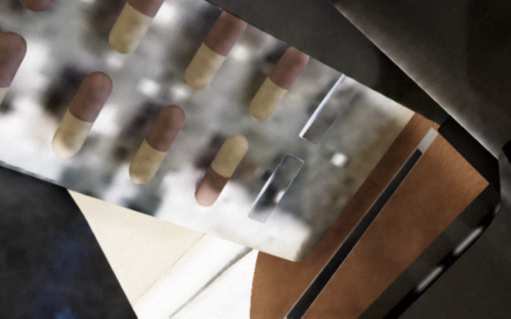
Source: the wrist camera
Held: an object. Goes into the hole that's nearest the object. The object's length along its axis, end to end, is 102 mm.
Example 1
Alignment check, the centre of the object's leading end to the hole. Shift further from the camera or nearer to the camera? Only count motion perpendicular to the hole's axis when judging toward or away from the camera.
nearer
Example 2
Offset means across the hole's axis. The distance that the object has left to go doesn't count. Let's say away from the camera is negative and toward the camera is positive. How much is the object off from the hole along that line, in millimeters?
-3 mm
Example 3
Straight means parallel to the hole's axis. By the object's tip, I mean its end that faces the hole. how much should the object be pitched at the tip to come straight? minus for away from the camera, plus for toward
+4°
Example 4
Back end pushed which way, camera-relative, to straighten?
Away from the camera.
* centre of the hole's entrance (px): [351, 243]
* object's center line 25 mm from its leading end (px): [291, 146]
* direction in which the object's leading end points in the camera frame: [0.77, 0.38, 0.51]
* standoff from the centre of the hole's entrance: 2 mm
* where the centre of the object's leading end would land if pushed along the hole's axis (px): [370, 182]
